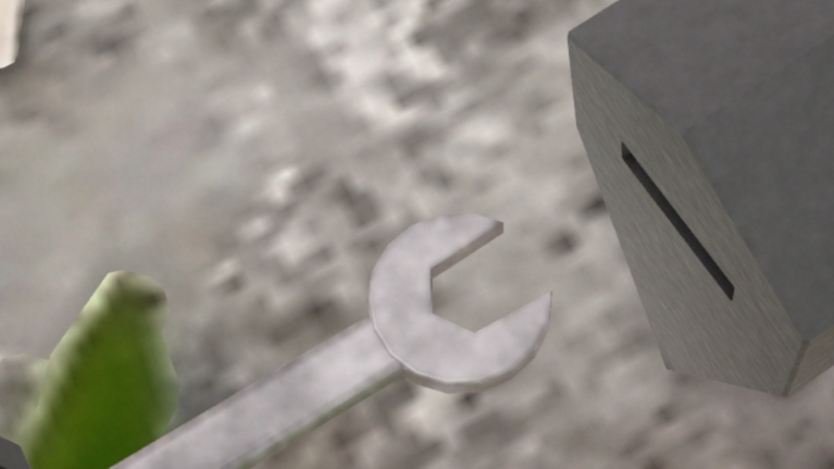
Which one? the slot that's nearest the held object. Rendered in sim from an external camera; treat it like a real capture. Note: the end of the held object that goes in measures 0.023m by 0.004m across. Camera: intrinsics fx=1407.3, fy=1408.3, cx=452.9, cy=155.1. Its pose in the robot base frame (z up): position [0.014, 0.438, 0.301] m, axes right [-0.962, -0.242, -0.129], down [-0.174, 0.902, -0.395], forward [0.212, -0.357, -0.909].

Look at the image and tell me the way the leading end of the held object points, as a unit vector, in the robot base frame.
[-0.68, -0.72, -0.13]
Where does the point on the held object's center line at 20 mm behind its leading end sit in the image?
[391, 342]
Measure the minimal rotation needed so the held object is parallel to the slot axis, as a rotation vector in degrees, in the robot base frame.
[-5, 5, 0]
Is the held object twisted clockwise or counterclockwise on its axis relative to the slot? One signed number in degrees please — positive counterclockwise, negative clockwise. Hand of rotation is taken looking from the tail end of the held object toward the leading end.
1
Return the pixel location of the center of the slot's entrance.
[675, 220]
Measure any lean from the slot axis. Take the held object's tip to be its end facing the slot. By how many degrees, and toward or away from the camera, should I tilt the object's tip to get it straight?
7 degrees, toward the camera.
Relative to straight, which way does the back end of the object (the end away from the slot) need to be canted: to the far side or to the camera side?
Far side
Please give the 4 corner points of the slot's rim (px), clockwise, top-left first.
[621, 139], [734, 287], [731, 302], [621, 158]
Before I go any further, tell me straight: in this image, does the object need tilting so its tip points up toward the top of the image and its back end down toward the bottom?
Yes
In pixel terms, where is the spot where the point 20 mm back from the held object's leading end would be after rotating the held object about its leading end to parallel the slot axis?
[393, 348]
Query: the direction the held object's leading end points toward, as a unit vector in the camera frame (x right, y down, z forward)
[0.85, -0.48, 0.23]
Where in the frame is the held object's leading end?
[527, 261]
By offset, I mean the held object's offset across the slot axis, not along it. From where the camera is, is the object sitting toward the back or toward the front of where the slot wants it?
front
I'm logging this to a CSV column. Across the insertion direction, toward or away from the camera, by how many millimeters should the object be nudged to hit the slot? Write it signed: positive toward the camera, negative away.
-10.8
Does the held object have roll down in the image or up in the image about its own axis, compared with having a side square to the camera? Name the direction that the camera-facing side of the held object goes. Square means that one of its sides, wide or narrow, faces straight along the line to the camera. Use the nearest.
Up
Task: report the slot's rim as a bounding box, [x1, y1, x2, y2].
[621, 139, 734, 302]
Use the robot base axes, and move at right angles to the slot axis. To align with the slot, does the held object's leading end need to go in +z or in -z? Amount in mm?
12.2 mm -z
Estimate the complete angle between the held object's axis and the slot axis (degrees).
7
